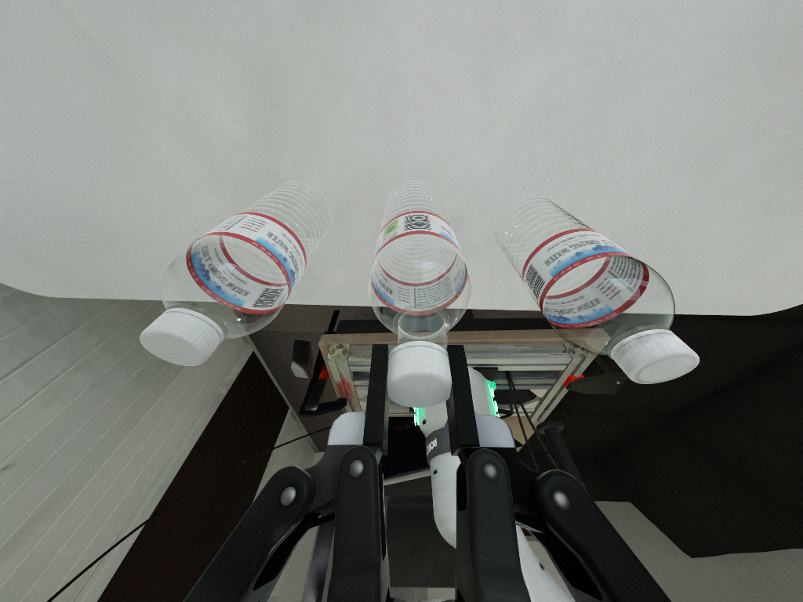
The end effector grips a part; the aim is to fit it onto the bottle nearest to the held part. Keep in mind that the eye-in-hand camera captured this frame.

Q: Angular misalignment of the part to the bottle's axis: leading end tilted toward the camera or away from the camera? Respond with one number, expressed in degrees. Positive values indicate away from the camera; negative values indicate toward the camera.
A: 1
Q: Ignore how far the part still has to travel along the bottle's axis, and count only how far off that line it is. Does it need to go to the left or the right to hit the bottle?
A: right
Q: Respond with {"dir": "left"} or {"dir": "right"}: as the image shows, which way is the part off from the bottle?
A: {"dir": "left"}
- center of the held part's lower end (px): (418, 361)
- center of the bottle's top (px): (421, 326)
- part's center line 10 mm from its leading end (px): (419, 381)
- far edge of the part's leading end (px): (419, 379)
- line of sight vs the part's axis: 53°
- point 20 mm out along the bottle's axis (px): (423, 358)
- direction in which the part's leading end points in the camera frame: [0.02, -0.63, 0.78]
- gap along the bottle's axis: 21.7 mm
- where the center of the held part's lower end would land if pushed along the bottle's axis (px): (416, 326)
